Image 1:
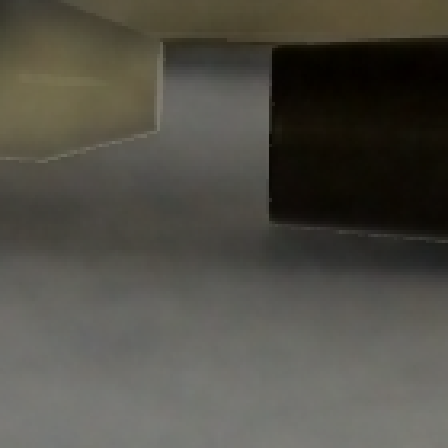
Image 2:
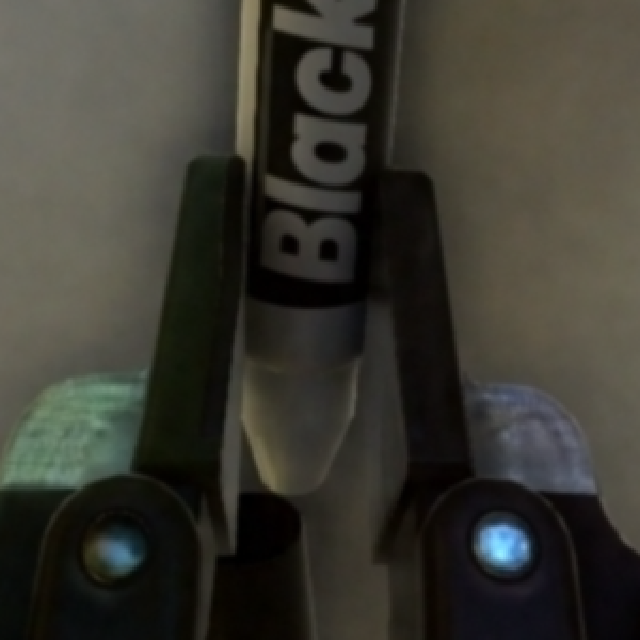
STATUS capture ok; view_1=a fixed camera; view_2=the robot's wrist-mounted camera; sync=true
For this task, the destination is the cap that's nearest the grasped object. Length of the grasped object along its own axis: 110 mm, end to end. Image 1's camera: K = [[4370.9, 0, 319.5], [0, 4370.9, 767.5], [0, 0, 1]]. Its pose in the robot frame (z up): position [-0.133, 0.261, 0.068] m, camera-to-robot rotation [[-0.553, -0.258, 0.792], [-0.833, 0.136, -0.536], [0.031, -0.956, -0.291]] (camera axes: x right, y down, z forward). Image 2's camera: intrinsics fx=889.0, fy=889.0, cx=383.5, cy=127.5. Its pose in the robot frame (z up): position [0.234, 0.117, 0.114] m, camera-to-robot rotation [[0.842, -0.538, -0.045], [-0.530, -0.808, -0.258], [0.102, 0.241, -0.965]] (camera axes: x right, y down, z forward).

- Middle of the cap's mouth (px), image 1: (270, 135)
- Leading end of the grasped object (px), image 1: (159, 86)
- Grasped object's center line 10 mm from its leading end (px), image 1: (47, 79)
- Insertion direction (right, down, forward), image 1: [1.00, 0.02, 0.03]
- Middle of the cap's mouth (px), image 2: (245, 527)
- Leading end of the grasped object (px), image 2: (292, 474)
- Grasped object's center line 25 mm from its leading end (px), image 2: (304, 297)
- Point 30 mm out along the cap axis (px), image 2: (236, 322)
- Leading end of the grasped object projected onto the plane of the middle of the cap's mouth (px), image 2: (294, 540)
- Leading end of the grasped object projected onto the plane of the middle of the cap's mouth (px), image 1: (270, 89)
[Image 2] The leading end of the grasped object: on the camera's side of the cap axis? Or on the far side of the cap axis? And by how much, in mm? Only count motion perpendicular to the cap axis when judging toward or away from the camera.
3.4 mm to the camera's side
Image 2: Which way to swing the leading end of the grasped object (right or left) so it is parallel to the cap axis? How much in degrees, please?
5° right
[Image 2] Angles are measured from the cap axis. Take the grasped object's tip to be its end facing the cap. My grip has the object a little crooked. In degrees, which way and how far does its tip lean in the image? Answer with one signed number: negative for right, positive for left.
5°
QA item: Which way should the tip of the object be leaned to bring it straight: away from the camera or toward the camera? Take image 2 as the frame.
The tip should be leaned 2° toward the camera.
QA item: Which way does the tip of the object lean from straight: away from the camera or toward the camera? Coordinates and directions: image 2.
The tip leans 2° away from the camera.
